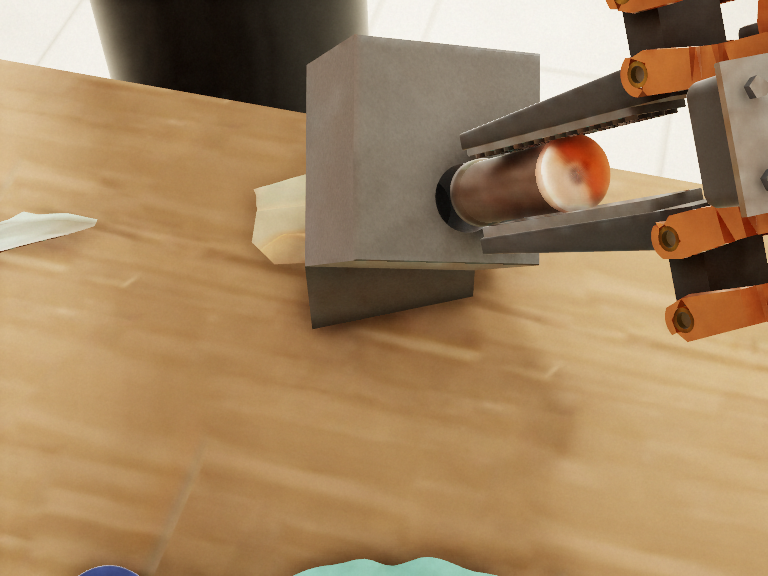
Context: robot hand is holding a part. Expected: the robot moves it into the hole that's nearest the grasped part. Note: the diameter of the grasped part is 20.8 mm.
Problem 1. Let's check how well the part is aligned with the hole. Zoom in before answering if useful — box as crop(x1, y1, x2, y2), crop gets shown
crop(380, 90, 610, 320)
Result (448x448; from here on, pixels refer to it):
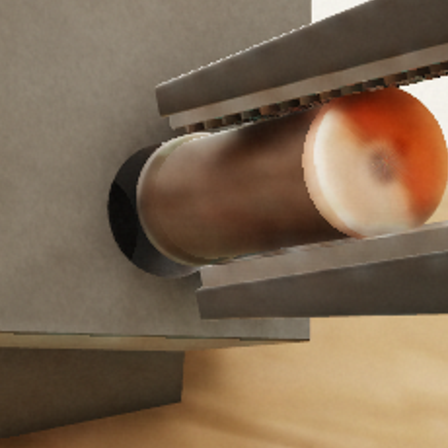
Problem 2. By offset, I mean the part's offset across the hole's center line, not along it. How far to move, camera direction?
1 mm toward the camera.
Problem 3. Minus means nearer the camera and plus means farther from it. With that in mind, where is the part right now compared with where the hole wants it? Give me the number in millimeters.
+1 mm
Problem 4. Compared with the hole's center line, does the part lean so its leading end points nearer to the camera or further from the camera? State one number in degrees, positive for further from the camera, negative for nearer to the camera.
1
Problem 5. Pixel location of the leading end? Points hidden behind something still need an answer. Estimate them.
(194, 201)
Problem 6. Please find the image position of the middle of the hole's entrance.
(169, 210)
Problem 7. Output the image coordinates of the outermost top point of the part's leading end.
(180, 136)
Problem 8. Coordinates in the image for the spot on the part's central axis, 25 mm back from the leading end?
(268, 185)
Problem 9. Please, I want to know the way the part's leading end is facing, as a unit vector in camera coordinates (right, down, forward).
[-0.36, 0.01, 0.93]
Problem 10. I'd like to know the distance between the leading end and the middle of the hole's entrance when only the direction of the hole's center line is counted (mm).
6
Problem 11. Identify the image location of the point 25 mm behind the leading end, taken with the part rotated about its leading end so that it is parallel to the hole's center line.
(270, 184)
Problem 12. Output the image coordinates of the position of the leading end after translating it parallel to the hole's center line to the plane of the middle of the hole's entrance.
(176, 205)
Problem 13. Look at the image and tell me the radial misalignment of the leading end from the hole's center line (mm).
2
